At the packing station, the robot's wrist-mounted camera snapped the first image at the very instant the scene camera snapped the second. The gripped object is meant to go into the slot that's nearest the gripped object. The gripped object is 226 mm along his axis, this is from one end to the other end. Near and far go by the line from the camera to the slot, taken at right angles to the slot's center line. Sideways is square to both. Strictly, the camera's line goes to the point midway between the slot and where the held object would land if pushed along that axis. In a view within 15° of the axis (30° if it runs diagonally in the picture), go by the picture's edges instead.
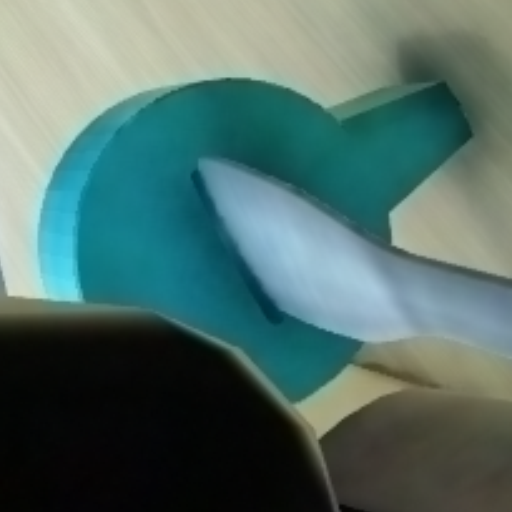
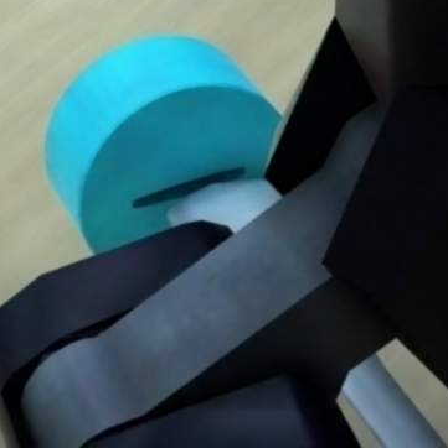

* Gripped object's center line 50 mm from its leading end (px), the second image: [313, 330]
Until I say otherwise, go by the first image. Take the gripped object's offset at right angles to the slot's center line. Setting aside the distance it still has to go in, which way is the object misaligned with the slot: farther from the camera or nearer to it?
Nearer
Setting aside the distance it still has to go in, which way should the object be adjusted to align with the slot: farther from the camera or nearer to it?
Farther
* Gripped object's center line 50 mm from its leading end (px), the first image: [381, 271]
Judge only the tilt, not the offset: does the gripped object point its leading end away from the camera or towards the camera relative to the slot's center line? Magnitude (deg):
Away, 0.3°
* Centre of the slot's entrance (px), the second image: [189, 188]
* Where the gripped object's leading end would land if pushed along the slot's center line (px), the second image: [206, 180]
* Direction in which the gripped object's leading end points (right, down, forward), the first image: [-0.27, 0.04, 0.96]
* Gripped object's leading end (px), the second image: [212, 187]
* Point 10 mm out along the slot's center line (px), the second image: [209, 214]
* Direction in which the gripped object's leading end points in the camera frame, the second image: [-0.29, -0.46, 0.84]
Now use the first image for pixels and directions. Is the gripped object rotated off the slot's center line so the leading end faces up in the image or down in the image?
Up
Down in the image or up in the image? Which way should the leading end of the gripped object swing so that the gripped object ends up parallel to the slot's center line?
Down
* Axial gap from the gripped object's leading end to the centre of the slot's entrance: 2.9 mm
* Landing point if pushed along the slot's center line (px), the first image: [221, 225]
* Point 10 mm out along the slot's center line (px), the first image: [263, 250]
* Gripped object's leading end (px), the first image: [228, 226]
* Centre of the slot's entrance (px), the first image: [238, 247]
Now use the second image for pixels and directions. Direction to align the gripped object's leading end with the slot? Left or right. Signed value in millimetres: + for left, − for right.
3.5
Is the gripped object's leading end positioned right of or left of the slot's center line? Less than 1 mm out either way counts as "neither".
Right
